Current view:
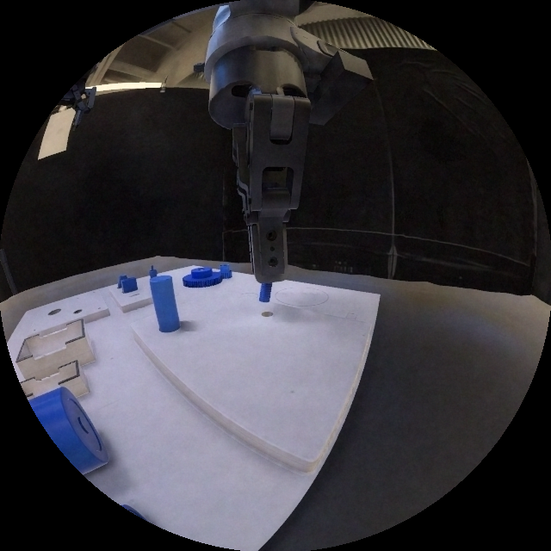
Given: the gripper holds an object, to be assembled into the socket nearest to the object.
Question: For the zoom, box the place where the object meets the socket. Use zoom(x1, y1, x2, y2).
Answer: zoom(210, 260, 310, 360)
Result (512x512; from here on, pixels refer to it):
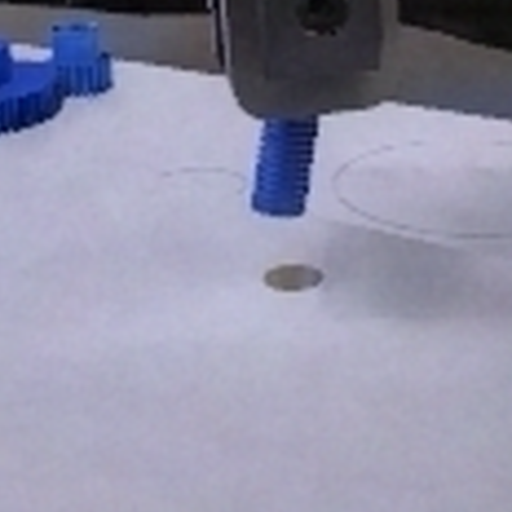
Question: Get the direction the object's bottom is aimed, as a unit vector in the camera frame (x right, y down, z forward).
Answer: [-0.16, 0.98, 0.15]
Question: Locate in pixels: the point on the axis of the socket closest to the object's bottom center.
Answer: (291, 207)
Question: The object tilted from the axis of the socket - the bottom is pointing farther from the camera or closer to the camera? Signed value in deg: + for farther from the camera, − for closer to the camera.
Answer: -5
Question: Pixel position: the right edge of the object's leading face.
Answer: (306, 213)
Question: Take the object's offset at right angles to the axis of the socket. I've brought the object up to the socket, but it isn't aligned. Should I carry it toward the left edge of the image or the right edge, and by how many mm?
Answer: The right edge, 2 mm
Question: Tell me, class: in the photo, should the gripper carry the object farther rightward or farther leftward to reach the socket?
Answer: It should carry it farther rightward.
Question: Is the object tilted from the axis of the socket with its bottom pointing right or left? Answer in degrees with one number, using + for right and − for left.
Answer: -10
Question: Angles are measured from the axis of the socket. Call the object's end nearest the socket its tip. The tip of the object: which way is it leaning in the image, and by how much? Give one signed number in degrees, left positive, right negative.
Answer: 10°
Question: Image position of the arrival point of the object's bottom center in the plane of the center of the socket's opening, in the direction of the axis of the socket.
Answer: (279, 278)
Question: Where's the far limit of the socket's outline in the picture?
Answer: (292, 264)
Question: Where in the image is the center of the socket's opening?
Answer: (293, 276)
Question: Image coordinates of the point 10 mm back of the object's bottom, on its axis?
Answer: (287, 142)
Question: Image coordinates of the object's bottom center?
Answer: (277, 209)
